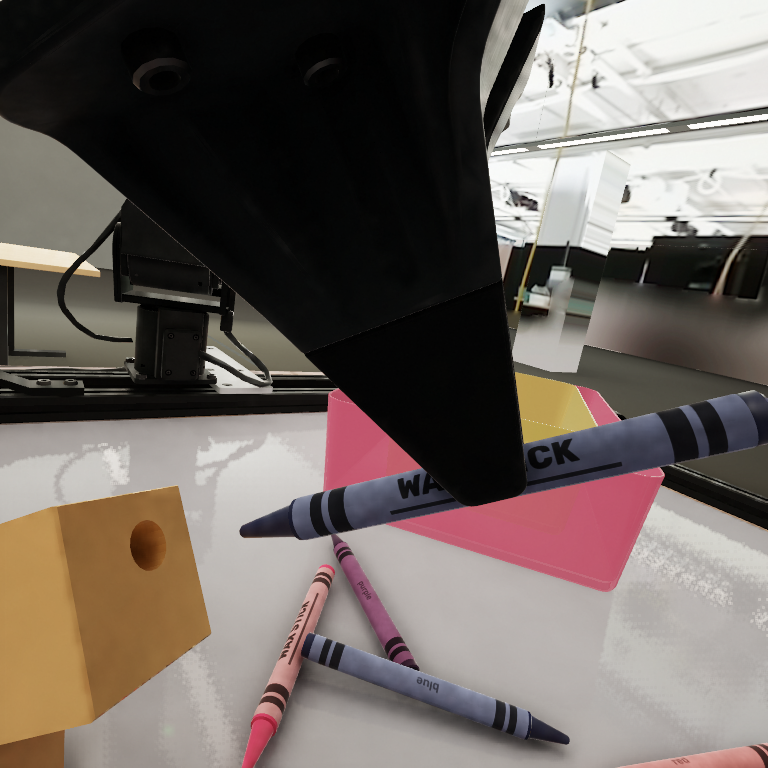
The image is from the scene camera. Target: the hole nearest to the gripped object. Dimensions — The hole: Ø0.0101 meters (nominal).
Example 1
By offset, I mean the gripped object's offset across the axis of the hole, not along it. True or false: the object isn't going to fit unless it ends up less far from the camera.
True

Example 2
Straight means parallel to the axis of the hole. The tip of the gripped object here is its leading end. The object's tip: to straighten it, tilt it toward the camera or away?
Toward, by 7°.

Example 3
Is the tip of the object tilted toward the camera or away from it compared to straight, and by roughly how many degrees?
Away from the camera, 7°

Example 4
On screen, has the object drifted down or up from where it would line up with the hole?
Down

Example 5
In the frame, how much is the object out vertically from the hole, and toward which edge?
2.9 mm, toward the bottom edge

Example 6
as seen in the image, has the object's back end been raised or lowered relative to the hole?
it's been lowered.
